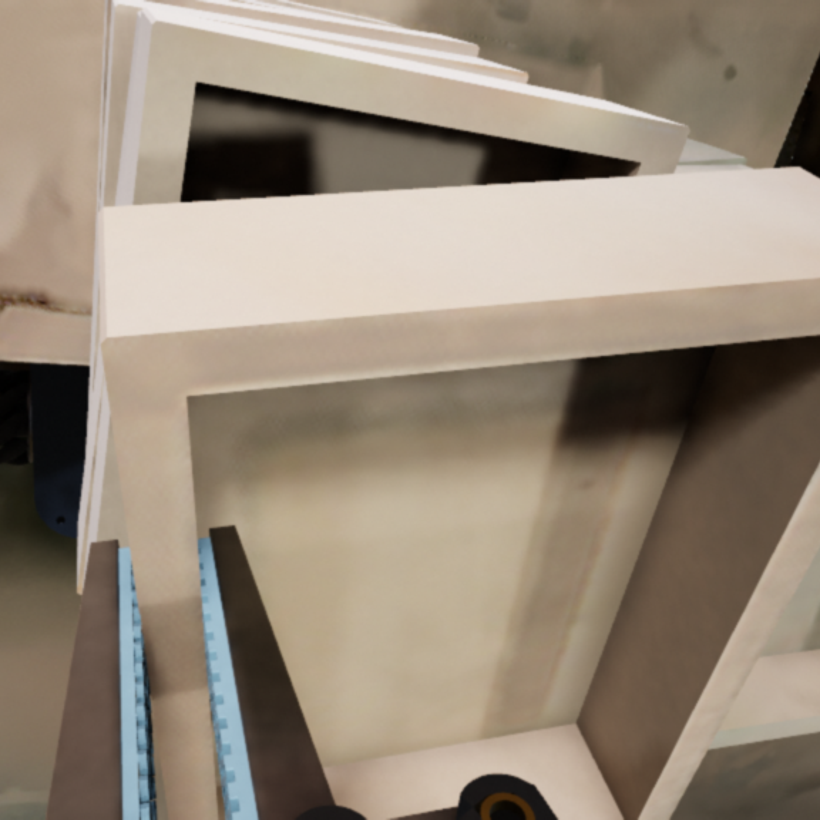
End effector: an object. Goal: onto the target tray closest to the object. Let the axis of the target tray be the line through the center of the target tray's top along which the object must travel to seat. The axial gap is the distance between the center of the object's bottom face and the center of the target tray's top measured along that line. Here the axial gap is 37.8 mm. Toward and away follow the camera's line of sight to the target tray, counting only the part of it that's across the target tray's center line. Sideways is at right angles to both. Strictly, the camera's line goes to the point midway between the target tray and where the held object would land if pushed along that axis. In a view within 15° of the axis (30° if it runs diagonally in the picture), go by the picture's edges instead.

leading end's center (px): [421, 542]
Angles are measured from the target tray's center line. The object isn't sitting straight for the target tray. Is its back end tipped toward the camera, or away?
Away
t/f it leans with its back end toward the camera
false
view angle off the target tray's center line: 34.0°
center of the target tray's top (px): [359, 426]
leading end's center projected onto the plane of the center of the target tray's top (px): [375, 459]
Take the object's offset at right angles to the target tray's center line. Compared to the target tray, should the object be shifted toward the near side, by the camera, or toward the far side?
Toward the near side, 11.9 mm.
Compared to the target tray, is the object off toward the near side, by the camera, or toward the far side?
Toward the far side, 11.9 mm.
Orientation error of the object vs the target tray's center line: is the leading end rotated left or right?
right
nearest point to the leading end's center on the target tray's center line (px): [404, 507]
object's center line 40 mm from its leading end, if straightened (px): [489, 666]
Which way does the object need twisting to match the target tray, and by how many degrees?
Clockwise, 11.9°
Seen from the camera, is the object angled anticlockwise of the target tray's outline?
Yes
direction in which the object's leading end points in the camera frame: [-0.20, -0.59, 0.78]
